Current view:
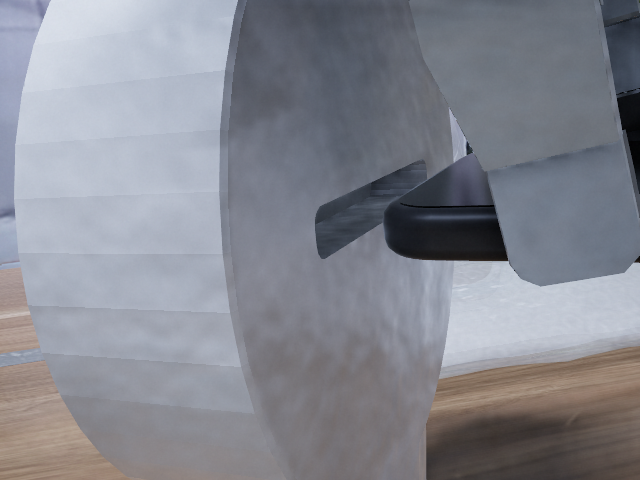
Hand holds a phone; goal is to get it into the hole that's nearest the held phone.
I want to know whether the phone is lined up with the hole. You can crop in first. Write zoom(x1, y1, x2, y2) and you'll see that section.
zoom(210, 0, 550, 340)
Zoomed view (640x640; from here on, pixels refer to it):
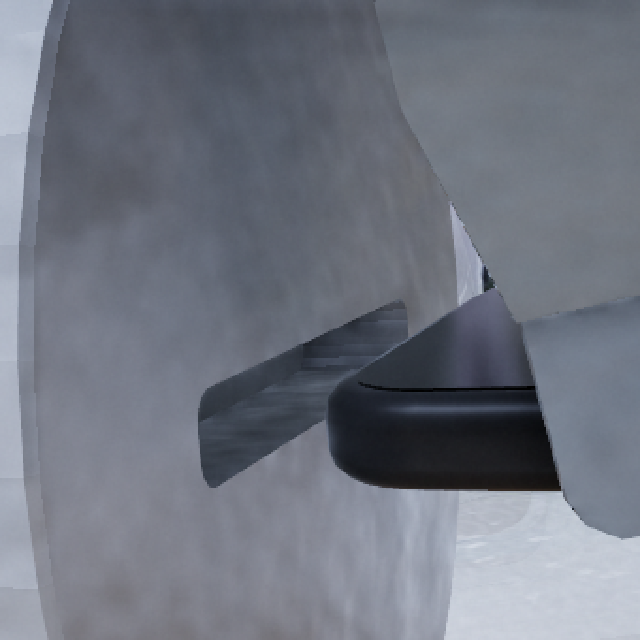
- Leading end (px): (408, 368)
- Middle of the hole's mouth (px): (323, 376)
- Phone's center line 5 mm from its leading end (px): (450, 366)
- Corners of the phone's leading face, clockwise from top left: (311, 389), (472, 291), (477, 352), (319, 474)
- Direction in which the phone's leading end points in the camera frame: [-0.91, 0.00, 0.43]
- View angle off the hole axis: 71°
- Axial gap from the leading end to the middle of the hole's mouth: 1.24 cm
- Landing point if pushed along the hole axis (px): (307, 371)
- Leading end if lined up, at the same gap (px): (422, 373)

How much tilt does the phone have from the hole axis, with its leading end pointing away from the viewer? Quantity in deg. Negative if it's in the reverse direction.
+1

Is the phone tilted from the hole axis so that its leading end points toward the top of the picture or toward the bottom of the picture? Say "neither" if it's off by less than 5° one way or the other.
neither

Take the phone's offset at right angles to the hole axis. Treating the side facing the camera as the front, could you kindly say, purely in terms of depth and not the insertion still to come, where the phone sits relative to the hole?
In front of it

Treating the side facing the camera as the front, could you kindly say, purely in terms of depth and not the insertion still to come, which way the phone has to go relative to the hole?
Toward the back

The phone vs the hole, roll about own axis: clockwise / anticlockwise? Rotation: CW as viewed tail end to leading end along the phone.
Anticlockwise
